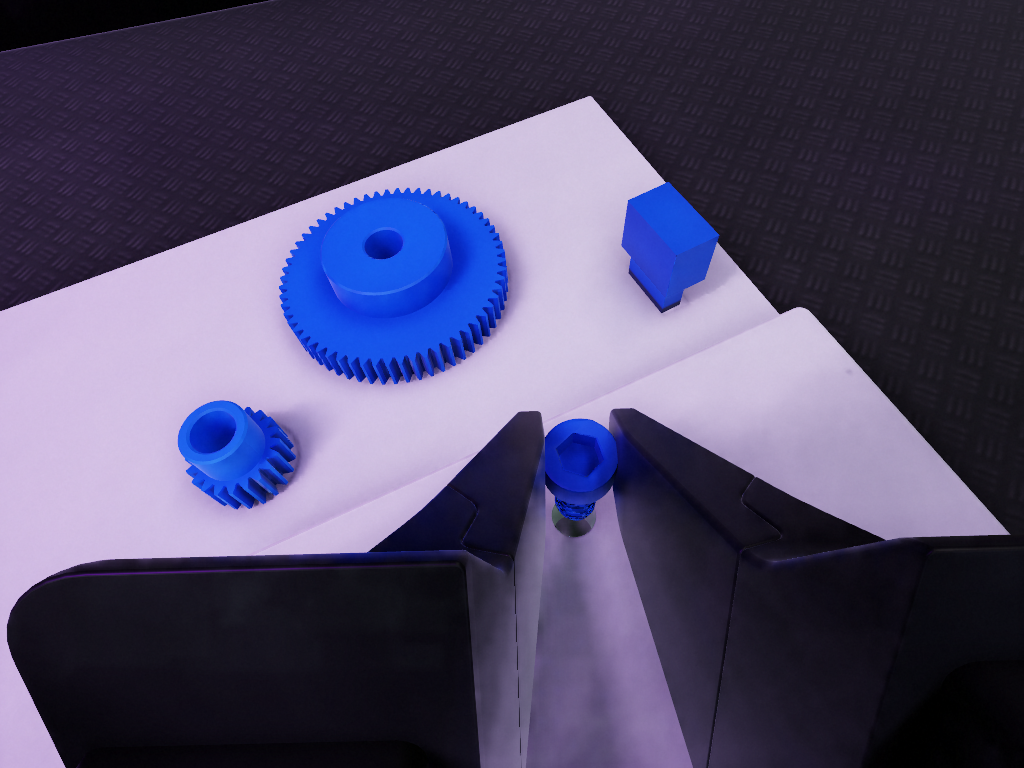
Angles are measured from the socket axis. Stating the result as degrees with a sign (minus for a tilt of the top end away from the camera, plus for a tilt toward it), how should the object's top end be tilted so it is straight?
-4°

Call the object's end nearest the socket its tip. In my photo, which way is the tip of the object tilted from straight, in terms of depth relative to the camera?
Away from the camera

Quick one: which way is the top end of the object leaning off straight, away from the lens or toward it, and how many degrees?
Toward the lens, 4°

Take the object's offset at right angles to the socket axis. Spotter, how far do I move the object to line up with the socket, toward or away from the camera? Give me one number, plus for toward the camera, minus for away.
+1.9 mm

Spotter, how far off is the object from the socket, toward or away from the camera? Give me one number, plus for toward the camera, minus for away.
-1.9 mm
